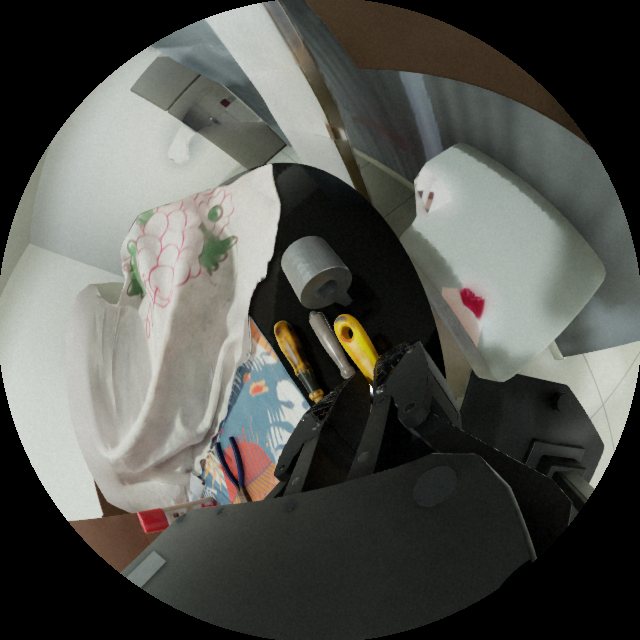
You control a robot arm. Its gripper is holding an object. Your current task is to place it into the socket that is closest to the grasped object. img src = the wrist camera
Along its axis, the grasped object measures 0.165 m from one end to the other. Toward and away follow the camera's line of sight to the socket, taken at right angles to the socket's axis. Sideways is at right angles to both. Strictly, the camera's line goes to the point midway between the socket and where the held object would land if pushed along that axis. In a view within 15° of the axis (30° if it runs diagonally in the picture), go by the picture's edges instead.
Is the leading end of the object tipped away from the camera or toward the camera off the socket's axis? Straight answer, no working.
Toward
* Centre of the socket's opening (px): [327, 289]
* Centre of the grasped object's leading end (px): [339, 315]
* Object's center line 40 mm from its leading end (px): [368, 361]
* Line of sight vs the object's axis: 68 degrees
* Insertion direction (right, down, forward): [-0.44, -0.76, 0.48]
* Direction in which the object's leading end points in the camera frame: [-0.47, -0.78, 0.41]
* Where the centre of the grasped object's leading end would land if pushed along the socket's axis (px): [323, 292]
